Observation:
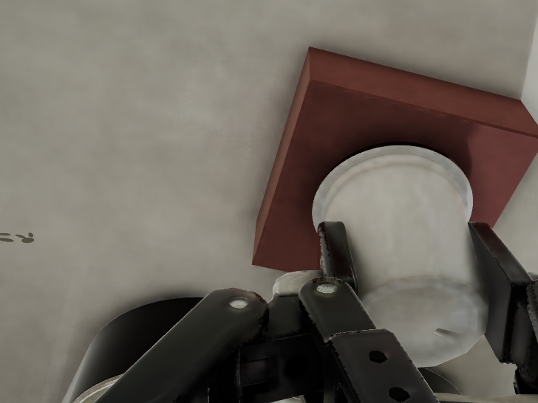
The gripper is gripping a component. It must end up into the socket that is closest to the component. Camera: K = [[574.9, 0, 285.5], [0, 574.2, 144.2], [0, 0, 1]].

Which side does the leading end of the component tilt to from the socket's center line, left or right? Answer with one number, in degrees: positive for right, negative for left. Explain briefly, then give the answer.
Leading end at (391, 208)
30 mm back along its center line: (406, 278)
If it were straight, that would be at (405, 276)
The difference has a component of 0.5 px right
At about 3.67 px/mm, that's 0.5 / 3.67 = 0.1 mm
Its back end leans asin(0.1 / 30) = 0° that way
=> 0

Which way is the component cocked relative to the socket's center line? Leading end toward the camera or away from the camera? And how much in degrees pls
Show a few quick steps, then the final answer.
If it were straight, the component would be seen about 39° from end-on
It's seen about 41° from end-on
Its back end leans 41 - 39 = 2° away from the camera, so its leading end points toward the camera
=> 2° toward

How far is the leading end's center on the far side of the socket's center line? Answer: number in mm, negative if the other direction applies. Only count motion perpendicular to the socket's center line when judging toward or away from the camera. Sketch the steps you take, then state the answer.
Leading end at (391, 208), socket at (392, 207)
Gap along the axis ≈ 5.6 mm
Pushed straight in, it lands at (388, 197)
Its miss has a component of 9.8 px toward the camera
Scale that way ≈ 2.39 px/mm
Offset = 9.8 / 2.39 = 4.1 mm
=> -4.1
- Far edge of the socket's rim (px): (404, 262)
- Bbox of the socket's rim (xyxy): [314, 141, 471, 264]
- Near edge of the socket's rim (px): (378, 143)
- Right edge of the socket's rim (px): (471, 192)
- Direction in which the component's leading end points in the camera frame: [0.01, -0.56, 0.83]
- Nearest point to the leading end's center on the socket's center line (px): (394, 218)
